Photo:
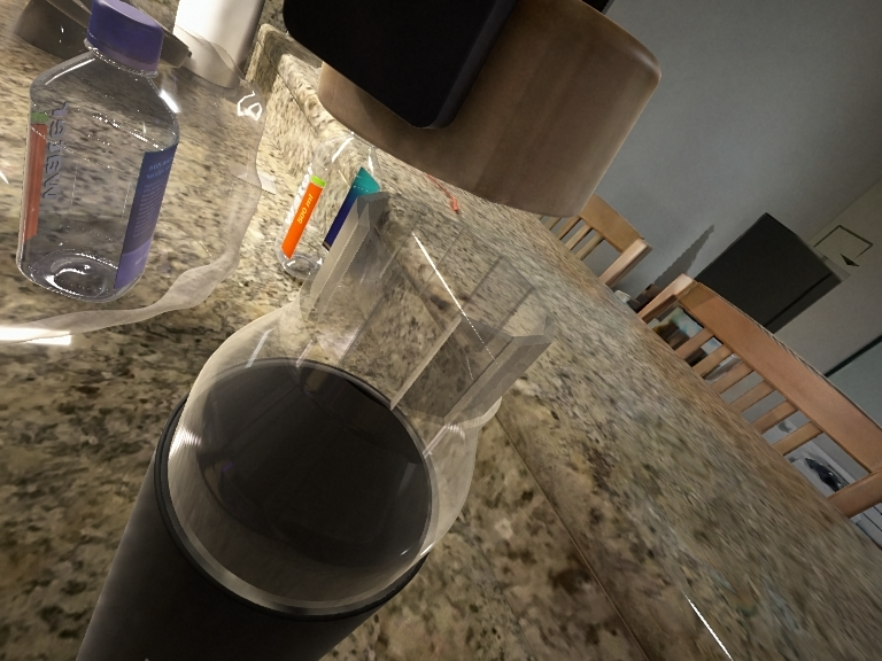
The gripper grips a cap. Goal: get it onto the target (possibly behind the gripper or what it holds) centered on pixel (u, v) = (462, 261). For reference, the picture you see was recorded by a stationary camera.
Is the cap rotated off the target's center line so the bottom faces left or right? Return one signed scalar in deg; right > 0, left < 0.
10
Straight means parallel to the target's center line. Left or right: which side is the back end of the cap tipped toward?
Left
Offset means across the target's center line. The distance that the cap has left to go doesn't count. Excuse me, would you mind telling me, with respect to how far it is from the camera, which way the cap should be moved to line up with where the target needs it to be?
Nearer the camera
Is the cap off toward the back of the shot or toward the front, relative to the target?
Toward the back
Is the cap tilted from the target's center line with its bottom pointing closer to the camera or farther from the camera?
farther
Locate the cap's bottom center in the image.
x=455, y=151
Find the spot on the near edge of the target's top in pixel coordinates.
x=444, y=309
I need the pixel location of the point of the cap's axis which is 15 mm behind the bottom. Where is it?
x=492, y=59
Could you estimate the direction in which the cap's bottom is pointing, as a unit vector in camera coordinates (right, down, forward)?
[-0.37, 0.76, 0.53]
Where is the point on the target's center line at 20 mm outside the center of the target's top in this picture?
x=531, y=165
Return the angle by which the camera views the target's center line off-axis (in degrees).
72 deg
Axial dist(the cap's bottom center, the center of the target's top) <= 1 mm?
no
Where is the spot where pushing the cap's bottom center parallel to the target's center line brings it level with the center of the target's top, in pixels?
x=416, y=215
